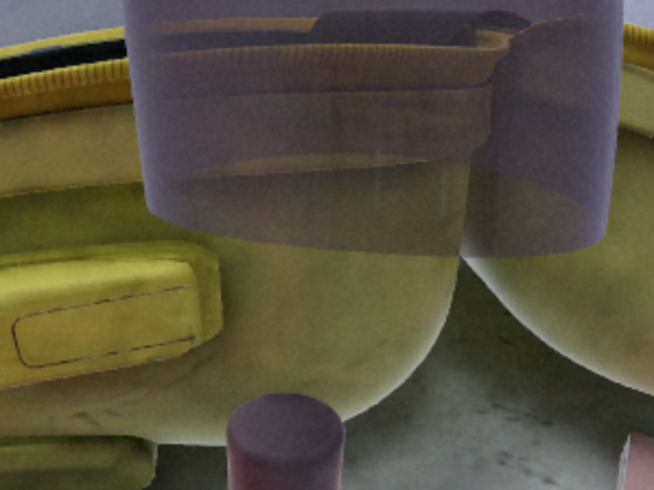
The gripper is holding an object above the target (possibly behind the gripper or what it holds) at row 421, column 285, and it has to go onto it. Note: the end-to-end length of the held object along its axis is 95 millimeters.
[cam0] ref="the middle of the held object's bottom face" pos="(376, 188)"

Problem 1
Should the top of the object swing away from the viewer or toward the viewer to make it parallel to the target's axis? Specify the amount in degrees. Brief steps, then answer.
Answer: If it were straight, the object would be seen about 75° from end-on
It's seen about 78° from end-on
Its top leans 78 - 75 = 3° away from the viewer, so its bottom points toward the viewer
Answer: Toward, 3°
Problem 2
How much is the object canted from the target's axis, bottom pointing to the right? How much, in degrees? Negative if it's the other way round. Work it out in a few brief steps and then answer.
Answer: Bottom at (376, 188)
10 mm back along its center line: (375, 99)
If it were straight, that would be at (377, 100)
The difference has a component of 1.8 px to the left
At about 9.57 px/mm, that's 1.8 / 9.57 = 0.2 mm
Its top leans asin(0.2 / 10) = 1° that way, so its bottom points to the right
Answer: 1
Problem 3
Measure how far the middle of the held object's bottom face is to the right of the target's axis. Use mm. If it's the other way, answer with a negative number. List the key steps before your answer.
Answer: Bottom at (376, 188), target at (285, 421)
Gap along the axis ≈ 31.2 mm
Pushed straight on, it lands at (361, 417)
Its miss has a component of 75.7 px to the right
Scale that way ≈ 7.51 px/mm
Offset = 75.7 / 7.51 = 10.1 mm
Answer: 10.1
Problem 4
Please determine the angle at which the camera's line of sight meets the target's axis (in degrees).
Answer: 54°
